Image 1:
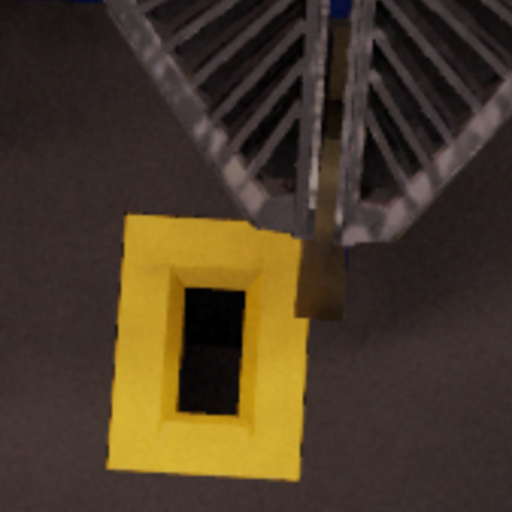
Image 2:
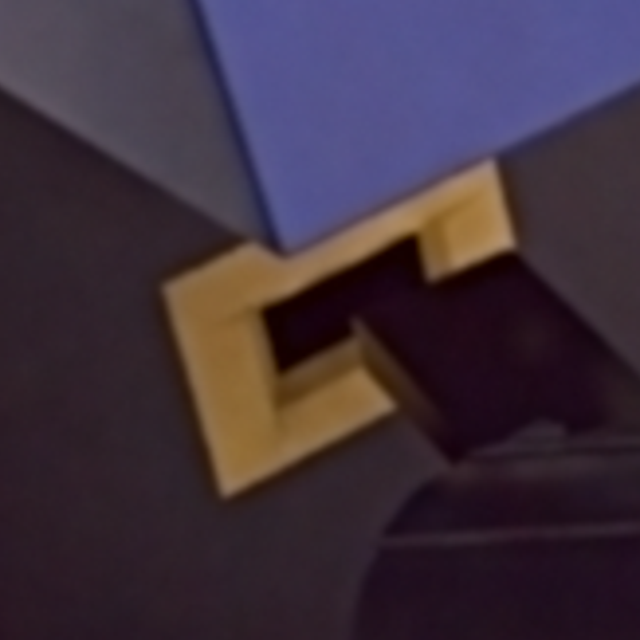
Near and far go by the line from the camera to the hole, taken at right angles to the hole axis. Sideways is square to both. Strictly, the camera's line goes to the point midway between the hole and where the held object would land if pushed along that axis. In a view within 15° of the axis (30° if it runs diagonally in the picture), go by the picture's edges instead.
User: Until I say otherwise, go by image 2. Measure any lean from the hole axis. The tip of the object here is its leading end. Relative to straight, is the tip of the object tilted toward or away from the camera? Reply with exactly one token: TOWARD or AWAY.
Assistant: AWAY
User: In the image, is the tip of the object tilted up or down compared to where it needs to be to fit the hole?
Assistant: up
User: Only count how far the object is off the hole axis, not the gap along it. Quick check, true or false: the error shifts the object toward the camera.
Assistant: True
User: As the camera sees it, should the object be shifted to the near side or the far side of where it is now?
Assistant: the far side
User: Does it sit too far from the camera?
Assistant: No.
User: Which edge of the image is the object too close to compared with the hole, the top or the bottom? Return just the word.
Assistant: top
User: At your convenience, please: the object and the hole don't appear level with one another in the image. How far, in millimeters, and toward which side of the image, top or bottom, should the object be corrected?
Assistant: Toward the bottom, 3.7 mm
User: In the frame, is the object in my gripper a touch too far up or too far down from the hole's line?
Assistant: up
